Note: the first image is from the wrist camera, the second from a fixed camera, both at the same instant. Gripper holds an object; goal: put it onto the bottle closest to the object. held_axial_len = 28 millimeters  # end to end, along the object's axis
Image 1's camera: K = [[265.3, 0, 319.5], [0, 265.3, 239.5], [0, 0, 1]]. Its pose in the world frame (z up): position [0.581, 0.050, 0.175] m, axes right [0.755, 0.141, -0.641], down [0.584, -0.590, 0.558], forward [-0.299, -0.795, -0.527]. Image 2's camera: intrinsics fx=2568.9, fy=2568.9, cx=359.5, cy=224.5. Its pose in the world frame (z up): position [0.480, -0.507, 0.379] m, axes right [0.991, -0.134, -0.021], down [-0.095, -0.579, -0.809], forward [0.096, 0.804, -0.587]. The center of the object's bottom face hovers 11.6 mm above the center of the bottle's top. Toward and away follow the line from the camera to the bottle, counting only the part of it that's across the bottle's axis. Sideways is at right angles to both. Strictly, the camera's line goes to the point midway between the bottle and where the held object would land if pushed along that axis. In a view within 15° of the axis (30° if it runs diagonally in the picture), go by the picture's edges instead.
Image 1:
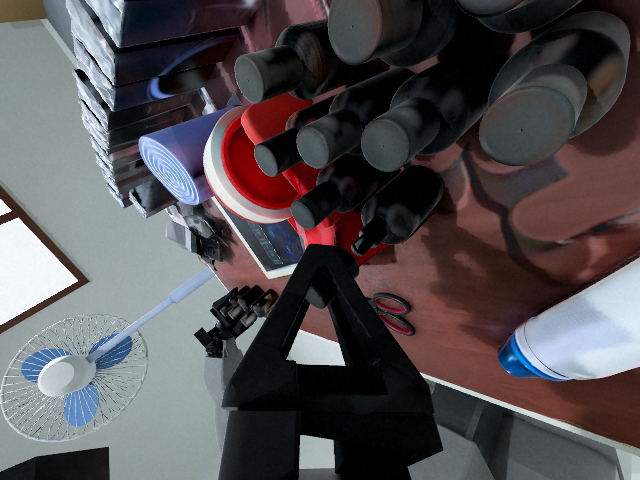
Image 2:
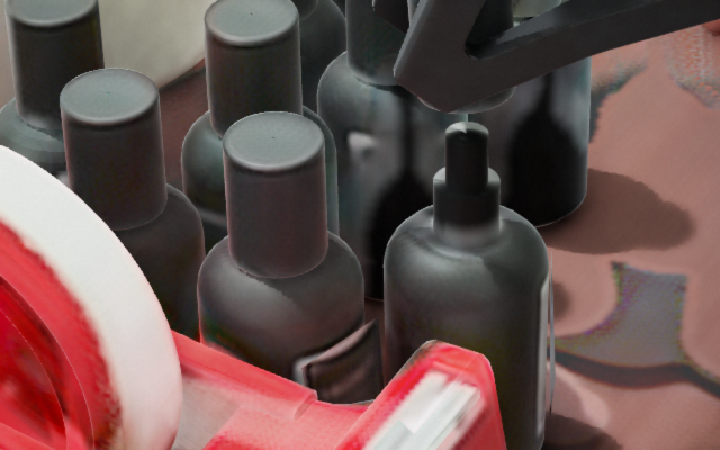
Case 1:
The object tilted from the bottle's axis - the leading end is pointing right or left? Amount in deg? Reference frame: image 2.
right, 3 degrees
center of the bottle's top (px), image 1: (357, 250)
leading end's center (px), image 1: (345, 261)
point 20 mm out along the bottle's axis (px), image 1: (336, 271)
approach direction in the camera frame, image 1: [0.64, -0.56, 0.53]
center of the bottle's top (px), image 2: (466, 133)
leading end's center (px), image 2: (465, 87)
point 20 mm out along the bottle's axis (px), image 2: (467, 51)
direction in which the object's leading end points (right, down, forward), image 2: [0.08, 0.81, 0.58]
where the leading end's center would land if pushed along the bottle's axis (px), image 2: (465, 134)
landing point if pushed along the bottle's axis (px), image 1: (356, 250)
